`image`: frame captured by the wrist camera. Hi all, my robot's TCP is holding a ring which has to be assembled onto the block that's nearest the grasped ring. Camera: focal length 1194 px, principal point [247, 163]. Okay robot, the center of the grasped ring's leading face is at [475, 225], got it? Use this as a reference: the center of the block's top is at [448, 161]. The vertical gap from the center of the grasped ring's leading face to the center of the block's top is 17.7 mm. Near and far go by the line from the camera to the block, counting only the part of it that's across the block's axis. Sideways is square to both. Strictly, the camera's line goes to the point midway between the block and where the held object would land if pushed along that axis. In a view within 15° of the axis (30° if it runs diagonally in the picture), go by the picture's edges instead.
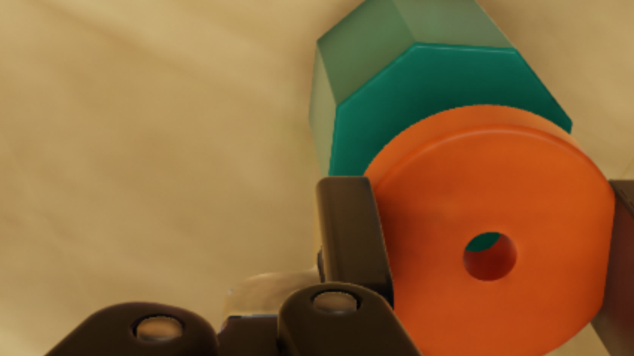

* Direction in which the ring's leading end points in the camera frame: [-0.01, -0.35, 0.94]
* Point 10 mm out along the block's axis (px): [460, 186]
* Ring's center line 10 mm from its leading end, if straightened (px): [491, 256]
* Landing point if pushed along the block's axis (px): [452, 178]

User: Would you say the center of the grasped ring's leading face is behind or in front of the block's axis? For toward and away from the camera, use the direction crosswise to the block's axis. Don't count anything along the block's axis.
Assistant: Behind

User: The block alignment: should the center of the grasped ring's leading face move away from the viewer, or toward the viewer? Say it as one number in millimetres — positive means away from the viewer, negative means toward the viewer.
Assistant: -3.0
